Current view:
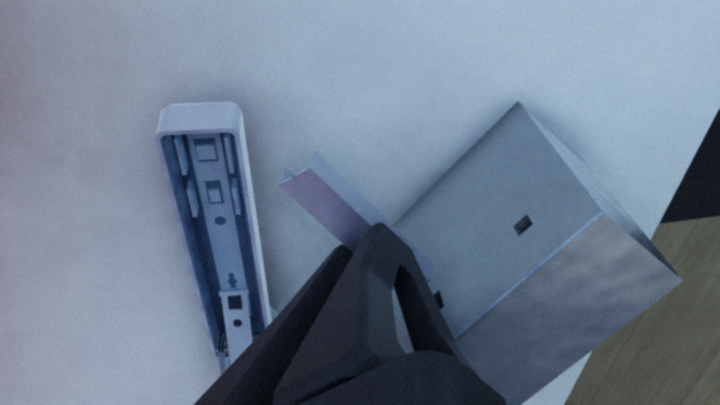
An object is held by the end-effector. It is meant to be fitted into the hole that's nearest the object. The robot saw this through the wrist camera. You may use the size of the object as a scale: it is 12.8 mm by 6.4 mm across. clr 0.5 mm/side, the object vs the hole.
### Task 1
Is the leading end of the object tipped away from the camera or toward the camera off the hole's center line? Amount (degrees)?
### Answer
away, 3°
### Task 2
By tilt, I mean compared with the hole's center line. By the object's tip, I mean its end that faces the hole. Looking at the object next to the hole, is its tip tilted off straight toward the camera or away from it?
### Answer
Its tip is tilted off away from the camera.
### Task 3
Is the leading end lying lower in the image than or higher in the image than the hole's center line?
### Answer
higher
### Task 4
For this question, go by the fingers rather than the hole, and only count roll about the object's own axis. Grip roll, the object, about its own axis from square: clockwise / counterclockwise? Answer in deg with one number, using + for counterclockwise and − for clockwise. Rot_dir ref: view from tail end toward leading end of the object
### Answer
-13
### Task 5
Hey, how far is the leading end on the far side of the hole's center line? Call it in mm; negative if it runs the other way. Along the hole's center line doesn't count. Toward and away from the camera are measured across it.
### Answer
0
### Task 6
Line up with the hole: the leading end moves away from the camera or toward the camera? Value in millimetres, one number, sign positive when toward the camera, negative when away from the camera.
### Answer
0
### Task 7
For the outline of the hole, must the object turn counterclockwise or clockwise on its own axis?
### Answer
counterclockwise
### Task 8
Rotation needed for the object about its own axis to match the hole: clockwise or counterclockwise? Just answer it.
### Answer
counterclockwise
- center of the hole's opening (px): (425,311)
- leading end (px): (415,279)
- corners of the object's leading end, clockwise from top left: (401,276), (434,265), (430,281), (397,292)
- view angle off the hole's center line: 56°
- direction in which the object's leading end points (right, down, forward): [0.65, 0.63, 0.42]
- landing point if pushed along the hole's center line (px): (437,293)
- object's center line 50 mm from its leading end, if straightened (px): (281,190)
